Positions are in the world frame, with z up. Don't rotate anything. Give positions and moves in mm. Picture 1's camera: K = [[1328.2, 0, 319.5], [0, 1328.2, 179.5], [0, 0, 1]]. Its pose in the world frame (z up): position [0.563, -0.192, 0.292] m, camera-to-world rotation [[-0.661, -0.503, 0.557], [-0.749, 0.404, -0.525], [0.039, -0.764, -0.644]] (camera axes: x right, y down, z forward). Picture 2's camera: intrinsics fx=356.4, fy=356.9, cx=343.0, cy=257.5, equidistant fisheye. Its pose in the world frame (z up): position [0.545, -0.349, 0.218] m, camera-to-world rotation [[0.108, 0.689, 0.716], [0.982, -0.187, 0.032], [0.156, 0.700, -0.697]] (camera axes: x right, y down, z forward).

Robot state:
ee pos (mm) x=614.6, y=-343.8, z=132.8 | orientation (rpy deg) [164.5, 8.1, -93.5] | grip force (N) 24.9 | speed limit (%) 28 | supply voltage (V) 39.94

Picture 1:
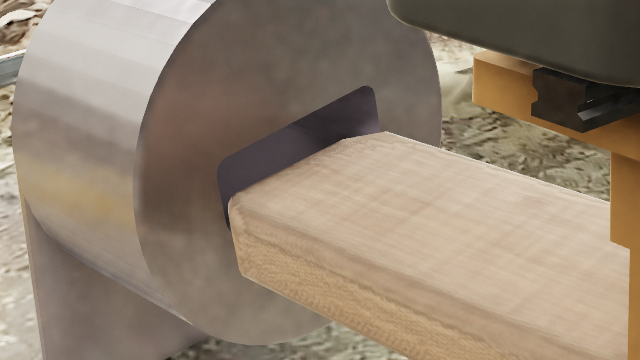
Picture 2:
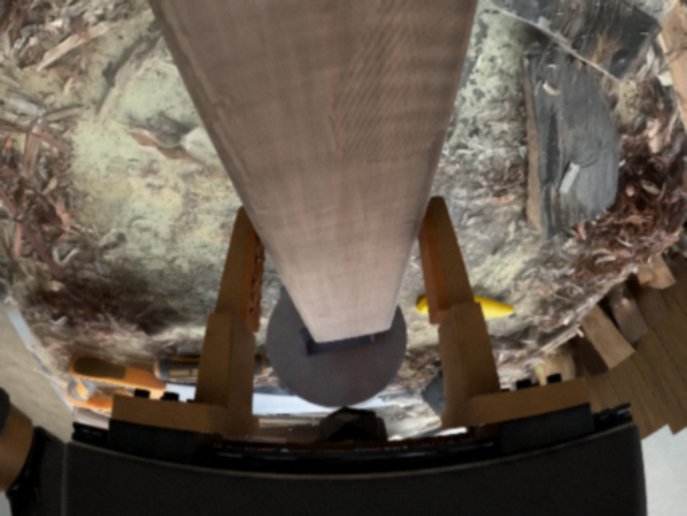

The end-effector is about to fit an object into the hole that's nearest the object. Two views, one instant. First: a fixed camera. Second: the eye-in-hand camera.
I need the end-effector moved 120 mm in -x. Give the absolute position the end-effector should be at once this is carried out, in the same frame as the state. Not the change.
x=494.6, y=-343.8, z=132.8
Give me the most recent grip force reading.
24.9 N
